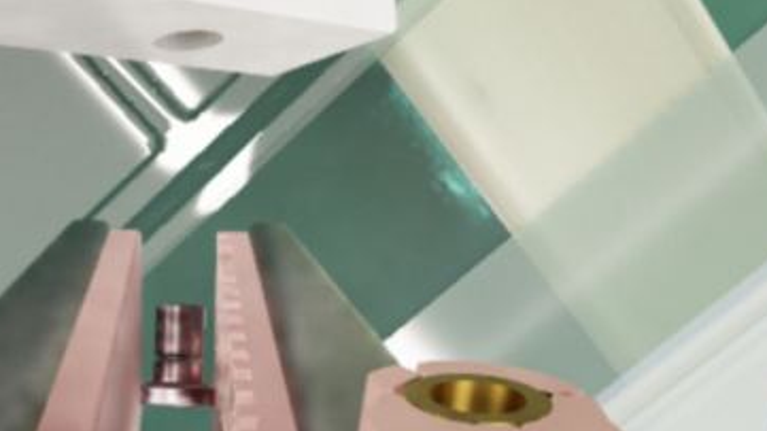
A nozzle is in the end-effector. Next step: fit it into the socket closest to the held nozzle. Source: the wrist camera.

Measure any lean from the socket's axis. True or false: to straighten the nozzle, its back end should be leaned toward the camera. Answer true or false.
false
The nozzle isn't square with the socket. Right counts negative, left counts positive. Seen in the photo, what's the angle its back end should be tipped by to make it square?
-6.6°
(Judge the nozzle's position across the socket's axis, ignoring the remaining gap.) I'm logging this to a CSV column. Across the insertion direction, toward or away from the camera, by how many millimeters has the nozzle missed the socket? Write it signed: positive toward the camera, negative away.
-3.3
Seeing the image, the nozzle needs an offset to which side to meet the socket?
The right
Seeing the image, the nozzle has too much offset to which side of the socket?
The left
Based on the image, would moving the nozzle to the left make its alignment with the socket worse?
Yes
